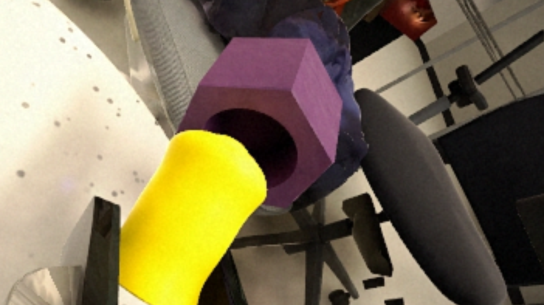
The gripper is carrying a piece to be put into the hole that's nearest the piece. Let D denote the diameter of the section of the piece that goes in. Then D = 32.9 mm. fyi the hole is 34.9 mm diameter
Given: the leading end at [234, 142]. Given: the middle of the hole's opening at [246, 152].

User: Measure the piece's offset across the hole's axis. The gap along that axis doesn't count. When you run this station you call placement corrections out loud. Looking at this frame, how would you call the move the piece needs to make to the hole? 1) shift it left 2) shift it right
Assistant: 2

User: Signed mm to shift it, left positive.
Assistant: -4.8 mm

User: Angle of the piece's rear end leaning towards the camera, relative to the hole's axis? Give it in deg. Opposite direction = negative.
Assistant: -33

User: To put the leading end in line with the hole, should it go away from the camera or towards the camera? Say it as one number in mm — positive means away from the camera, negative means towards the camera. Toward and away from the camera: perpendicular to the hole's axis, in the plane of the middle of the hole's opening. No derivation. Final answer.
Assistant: 10.8

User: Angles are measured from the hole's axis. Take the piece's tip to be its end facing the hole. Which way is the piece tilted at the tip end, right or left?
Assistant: Right

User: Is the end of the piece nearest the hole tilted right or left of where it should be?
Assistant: right
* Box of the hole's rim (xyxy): [199, 108, 297, 189]
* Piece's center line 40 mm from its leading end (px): [161, 256]
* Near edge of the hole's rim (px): [264, 113]
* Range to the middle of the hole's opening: 12.4 cm
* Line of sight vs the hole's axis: 40 deg
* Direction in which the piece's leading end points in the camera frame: [0.53, -0.82, 0.19]
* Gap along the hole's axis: 10.9 mm
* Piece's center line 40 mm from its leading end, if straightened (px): [184, 245]
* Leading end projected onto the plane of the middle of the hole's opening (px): [243, 123]
